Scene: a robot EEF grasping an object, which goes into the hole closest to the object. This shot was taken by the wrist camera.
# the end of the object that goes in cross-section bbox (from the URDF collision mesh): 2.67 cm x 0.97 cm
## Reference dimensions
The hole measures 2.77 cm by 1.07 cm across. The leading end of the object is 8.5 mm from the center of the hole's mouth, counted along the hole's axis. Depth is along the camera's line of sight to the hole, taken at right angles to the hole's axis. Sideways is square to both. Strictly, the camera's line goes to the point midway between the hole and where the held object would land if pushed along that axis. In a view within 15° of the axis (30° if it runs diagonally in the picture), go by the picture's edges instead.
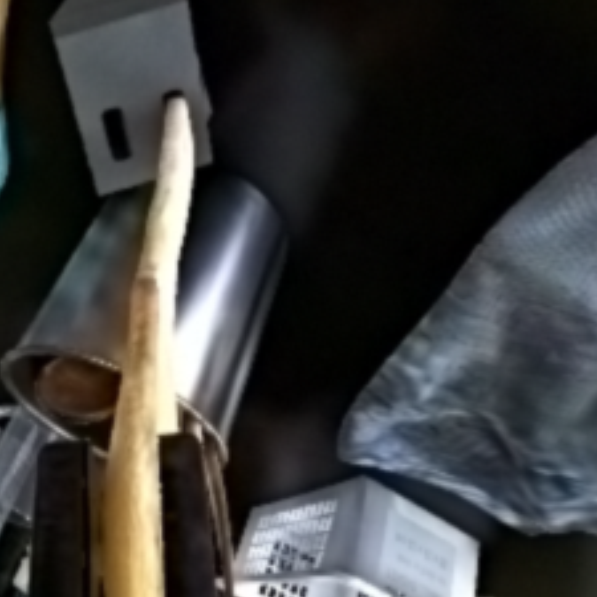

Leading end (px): [180, 124]
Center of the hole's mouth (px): [177, 117]
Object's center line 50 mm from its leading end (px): [177, 153]
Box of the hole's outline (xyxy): [162, 89, 190, 144]
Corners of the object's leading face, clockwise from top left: [166, 98], [183, 94], [193, 149], [176, 152]
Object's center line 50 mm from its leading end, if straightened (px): [206, 166]
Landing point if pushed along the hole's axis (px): [176, 118]
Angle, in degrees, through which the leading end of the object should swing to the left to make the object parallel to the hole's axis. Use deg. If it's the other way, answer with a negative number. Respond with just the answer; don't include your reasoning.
8
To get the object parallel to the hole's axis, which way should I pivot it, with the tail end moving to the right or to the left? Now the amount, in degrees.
Right, 8°
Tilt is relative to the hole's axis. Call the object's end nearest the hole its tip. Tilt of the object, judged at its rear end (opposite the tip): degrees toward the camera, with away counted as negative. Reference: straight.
14°
